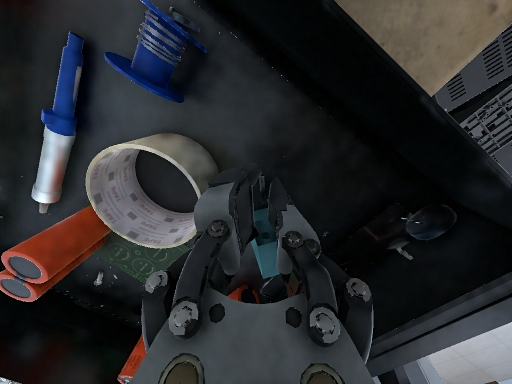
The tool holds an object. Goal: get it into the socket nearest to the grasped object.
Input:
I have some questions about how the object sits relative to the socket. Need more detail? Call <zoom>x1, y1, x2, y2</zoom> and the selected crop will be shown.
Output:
<zoom>210, 160, 320, 270</zoom>
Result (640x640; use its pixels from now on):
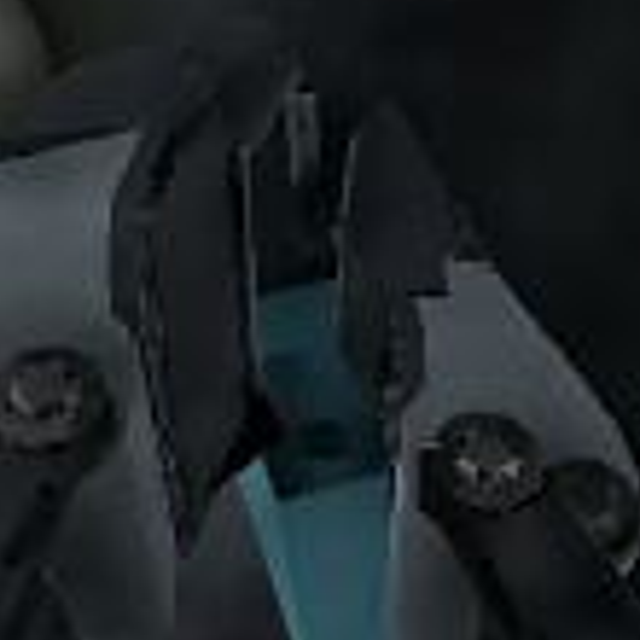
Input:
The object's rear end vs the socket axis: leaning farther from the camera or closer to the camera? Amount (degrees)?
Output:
4 degrees farther
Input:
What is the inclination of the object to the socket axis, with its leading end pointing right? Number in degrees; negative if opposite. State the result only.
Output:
-1
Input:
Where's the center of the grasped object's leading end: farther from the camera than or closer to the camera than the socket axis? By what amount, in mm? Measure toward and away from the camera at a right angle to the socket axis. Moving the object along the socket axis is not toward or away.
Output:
0.5 mm farther
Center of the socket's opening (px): (325, 439)
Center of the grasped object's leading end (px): (317, 249)
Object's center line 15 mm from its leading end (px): (305, 137)
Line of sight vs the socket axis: 52 degrees
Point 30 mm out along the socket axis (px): (298, 249)
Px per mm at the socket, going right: 7.2
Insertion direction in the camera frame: [0.14, 0.90, 0.41]
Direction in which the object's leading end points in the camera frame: [0.11, 0.93, 0.34]
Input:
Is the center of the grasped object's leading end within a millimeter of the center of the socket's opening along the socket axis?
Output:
No
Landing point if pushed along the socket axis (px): (341, 434)
